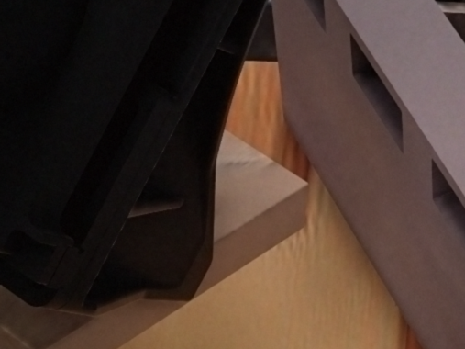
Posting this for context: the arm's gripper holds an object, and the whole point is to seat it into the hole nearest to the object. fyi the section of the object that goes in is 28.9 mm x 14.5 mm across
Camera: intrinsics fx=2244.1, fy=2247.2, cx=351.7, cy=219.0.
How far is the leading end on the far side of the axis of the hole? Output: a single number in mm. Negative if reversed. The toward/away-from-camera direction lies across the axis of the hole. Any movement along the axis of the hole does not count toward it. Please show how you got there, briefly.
Leading end at (264, 177), hole at (376, 93)
Gap along the axis ≈ 36.6 mm
Pushed straight in, it lands at (397, 126)
Its miss has a component of 7.9 px toward the camera
Scale that way ≈ 1.04 px/mm
Offset = 7.9 / 1.04 = 7.6 mm
Answer: -7.6
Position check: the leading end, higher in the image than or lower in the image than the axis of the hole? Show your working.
Leading end at (264, 177), hole at (376, 93)
Gap along the axis ≈ 36.6 mm
Pushed straight in, it lands at (397, 126)
Its miss has a component of 39.1 px down in the image
Scale that way ≈ 3.94 px/mm
Offset = 39.1 / 3.94 = 9.9 mm
Answer: lower
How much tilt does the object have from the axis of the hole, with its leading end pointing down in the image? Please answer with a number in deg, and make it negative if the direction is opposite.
-9
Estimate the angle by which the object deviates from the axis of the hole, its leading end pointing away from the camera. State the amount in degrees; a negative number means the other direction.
25
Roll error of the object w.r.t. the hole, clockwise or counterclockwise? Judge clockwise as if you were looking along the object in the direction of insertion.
counterclockwise
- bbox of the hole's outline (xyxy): [349, 31, 403, 154]
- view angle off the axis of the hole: 75°
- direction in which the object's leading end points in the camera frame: [0.66, -0.43, 0.61]
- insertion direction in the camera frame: [0.91, -0.35, 0.23]
